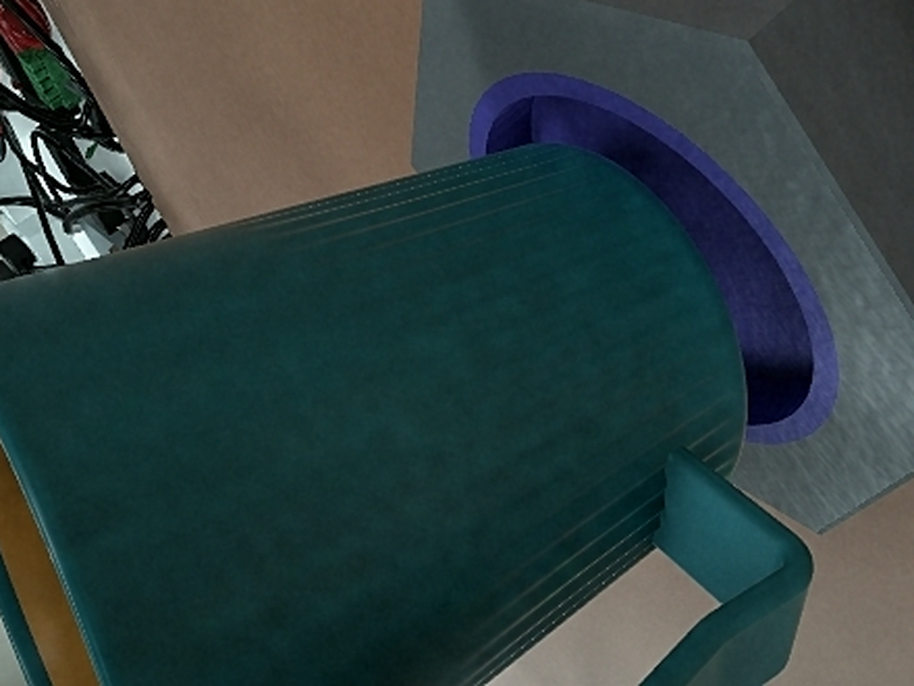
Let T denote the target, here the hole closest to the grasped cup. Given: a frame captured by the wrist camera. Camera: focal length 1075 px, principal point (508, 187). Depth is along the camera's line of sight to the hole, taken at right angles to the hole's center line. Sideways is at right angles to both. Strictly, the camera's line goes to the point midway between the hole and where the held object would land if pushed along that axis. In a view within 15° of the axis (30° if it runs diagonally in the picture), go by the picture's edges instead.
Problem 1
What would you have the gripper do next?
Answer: Tilt the grasped cup's back end 15° down in the image and 13° away from the camera, pivoting on its leading end. Move the grasped cup 3.2 mm up in the image. Then guide it straight in.
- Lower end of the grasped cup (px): (597, 329)
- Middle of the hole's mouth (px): (633, 268)
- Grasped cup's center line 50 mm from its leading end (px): (354, 449)
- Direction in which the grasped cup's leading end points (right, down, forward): [0.77, -0.28, 0.56]
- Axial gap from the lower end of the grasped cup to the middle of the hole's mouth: 13.9 mm
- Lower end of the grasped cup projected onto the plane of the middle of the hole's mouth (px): (647, 280)
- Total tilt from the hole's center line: 19°
